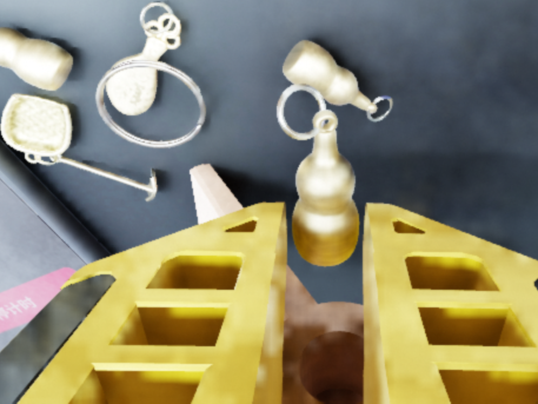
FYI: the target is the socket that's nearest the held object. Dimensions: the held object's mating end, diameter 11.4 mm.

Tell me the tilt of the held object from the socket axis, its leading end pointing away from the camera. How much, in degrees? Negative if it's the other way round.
-1
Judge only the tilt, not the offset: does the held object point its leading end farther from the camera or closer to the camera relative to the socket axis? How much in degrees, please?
Closer, 1 deg
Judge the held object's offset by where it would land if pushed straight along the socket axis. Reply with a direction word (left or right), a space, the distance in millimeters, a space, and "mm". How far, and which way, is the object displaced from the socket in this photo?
left 3 mm
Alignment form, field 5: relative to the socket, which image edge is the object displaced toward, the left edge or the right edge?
Left edge
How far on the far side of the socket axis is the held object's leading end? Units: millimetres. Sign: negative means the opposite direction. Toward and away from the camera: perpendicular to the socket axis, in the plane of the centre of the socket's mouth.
8
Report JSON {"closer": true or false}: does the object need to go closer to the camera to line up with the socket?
{"closer": true}
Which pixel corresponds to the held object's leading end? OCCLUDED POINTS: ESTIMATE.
(325, 247)
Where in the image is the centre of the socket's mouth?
(339, 366)
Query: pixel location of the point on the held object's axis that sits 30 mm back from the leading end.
(325, 94)
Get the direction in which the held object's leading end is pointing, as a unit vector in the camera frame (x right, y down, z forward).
[0.01, 0.87, 0.50]
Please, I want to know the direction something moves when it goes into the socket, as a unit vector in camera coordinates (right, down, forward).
[0.01, 0.86, 0.52]
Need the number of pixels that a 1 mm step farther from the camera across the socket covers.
5.0
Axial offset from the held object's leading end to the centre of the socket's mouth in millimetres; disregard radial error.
22 mm
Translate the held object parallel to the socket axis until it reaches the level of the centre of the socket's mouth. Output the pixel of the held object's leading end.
(326, 330)
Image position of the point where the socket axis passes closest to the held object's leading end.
(341, 281)
